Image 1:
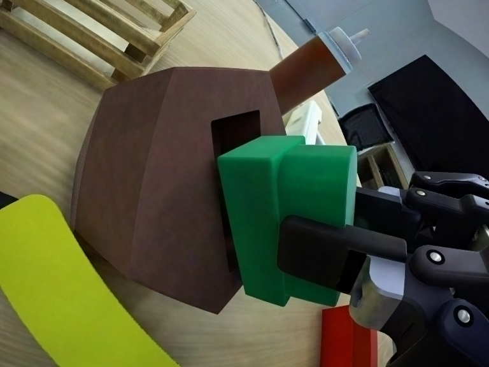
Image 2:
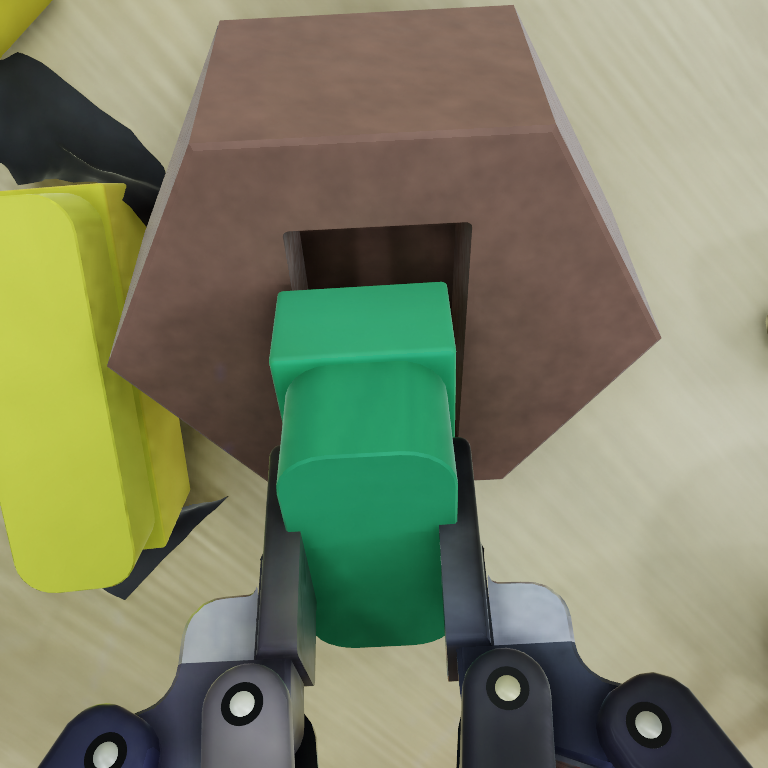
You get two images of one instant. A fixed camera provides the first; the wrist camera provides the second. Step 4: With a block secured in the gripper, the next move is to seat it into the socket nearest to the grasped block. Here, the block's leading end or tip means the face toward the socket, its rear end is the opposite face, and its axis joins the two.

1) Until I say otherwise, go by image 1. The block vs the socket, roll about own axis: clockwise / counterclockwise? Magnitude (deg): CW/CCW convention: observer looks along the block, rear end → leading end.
Counterclockwise, 1°

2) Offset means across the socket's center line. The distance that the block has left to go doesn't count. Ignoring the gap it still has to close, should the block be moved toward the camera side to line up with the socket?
Yes

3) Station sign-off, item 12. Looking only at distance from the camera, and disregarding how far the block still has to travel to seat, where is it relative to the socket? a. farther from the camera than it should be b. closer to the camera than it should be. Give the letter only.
a

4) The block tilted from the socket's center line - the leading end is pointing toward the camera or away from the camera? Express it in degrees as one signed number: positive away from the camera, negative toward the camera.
3

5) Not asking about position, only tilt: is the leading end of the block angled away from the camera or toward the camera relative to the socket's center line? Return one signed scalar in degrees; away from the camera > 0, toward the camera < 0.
3
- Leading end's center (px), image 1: [254, 219]
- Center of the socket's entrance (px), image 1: [244, 193]
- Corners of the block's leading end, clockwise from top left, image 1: [216, 157], [262, 135], [276, 254], [245, 295]
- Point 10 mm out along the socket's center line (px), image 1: [265, 197]
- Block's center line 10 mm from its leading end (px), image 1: [276, 223]
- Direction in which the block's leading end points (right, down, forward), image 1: [-0.84, -0.08, 0.54]
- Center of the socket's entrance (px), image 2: [383, 354]
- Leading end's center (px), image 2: [373, 406]
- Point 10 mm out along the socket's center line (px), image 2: [385, 391]
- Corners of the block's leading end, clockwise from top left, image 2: [276, 291], [447, 281], [446, 493], [317, 500]
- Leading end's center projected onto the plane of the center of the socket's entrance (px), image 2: [372, 385]
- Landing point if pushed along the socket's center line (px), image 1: [242, 216]
